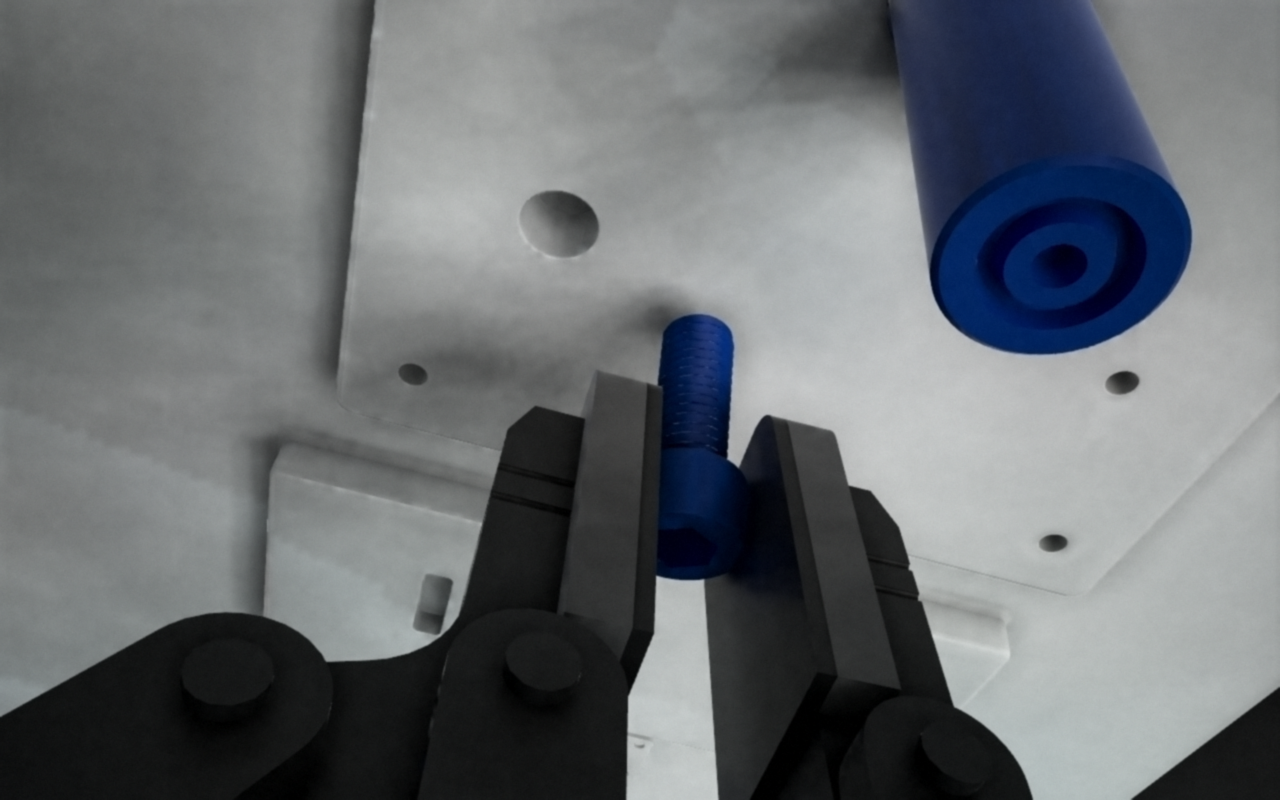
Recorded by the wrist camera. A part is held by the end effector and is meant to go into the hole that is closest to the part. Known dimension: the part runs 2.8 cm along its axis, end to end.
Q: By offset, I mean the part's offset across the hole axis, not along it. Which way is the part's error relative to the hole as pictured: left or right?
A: Right

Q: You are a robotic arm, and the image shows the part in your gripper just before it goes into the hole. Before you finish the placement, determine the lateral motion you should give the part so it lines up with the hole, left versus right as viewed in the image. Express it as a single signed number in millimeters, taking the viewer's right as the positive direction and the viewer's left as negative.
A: -18 mm

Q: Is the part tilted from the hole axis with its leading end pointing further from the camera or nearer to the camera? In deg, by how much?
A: nearer, 7°

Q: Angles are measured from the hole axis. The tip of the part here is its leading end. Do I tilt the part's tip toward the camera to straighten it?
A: No.

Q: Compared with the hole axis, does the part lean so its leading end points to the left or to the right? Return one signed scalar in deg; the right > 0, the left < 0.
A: -1

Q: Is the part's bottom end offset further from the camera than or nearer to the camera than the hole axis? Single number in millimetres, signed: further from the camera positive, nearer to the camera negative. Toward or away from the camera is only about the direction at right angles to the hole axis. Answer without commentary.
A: 8

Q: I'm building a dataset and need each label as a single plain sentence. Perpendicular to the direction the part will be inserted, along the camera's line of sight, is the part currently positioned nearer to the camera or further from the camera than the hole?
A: It is positioned further from the camera.
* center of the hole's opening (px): [558, 225]
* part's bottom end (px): [698, 338]
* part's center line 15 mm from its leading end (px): [689, 443]
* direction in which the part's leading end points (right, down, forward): [0.10, -0.77, 0.63]
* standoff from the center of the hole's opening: 6 mm
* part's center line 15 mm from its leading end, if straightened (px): [689, 431]
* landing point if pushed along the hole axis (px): [701, 307]
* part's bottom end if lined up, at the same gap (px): [550, 255]
